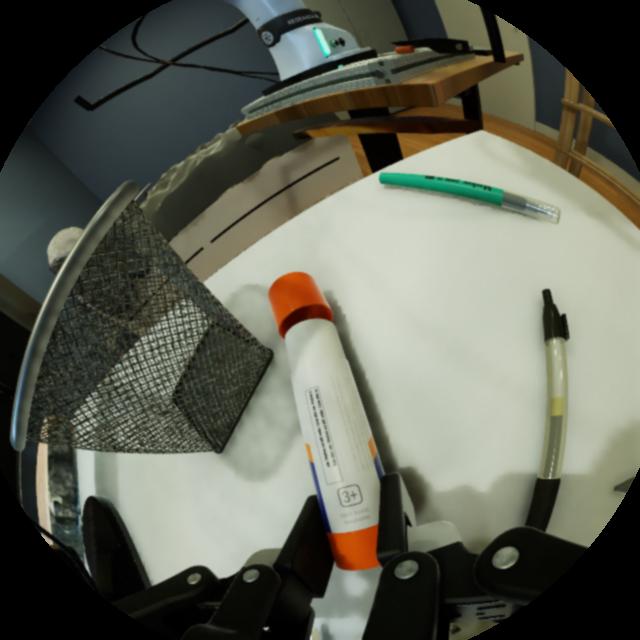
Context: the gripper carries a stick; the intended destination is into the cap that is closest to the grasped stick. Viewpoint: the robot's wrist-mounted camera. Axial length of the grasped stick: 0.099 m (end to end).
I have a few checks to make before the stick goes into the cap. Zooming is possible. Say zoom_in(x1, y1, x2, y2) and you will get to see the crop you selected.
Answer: zoom_in(120, 250, 430, 560)
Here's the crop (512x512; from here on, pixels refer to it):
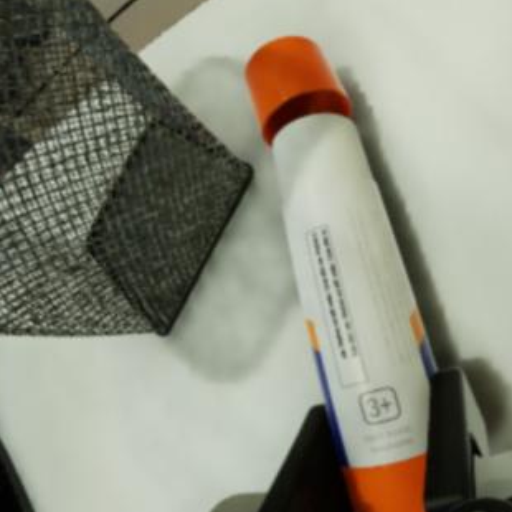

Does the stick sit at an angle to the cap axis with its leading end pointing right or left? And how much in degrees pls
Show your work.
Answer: Leading end at (315, 141)
50 mm back along its center line: (360, 313)
If it were straight, that would be at (386, 304)
The difference has a component of 27.2 px left
At about 4.32 px/mm, that's 27.2 / 4.32 = 6.3 mm
Its rear end leans asin(6.3 / 50) = 7° that way, so its leading end points right
=> Right, 7 deg

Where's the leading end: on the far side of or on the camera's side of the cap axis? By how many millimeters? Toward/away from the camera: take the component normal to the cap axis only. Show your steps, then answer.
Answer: Leading end at (315, 141), cap at (307, 123)
Gap along the axis ≈ 4.8 mm
Pushed straight in, it lands at (309, 128)
Its miss has a component of 5.8 px away from the camera
Scale that way ≈ 2.03 px/mm
Offset = 5.8 / 2.03 = 2.9 mm
=> Far side, 2.9 mm

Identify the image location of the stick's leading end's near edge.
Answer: (304, 116)

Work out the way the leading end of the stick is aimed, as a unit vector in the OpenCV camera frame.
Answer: [-0.23, -0.76, 0.61]

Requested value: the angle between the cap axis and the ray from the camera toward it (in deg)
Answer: 53 deg
